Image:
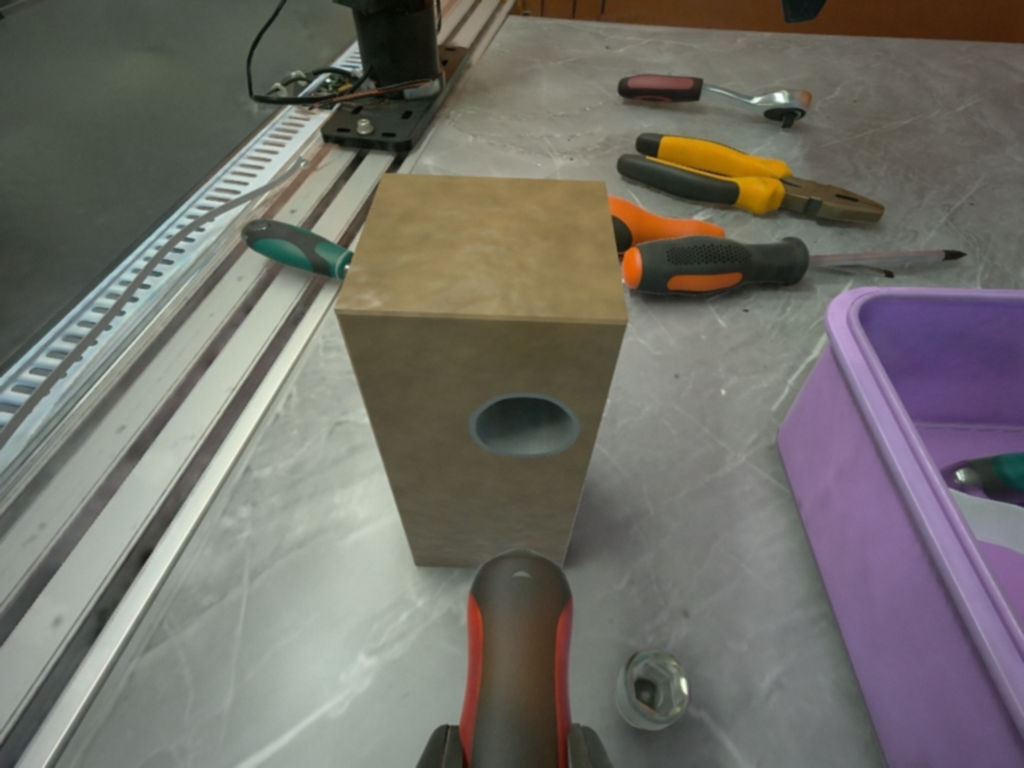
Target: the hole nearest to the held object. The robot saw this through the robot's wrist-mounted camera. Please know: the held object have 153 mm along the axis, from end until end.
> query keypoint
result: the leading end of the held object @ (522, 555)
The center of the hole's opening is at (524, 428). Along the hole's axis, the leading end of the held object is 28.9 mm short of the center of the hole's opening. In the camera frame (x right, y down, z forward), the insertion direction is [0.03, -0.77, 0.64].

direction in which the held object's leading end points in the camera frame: [0.05, -0.83, 0.56]
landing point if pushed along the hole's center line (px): (523, 434)
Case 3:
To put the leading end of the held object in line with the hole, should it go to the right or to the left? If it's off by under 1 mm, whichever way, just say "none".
none
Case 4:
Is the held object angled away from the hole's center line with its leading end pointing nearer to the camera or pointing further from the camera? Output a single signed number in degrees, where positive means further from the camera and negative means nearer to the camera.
-5
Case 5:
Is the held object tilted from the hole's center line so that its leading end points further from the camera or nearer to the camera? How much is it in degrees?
nearer, 5 deg
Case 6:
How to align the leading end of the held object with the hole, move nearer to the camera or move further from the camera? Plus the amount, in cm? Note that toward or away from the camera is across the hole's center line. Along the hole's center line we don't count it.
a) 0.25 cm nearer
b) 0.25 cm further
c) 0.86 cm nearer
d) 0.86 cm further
a
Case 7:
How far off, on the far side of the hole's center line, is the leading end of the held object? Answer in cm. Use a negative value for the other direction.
+0.25
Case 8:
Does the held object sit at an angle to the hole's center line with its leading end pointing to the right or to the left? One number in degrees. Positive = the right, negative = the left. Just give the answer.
+1
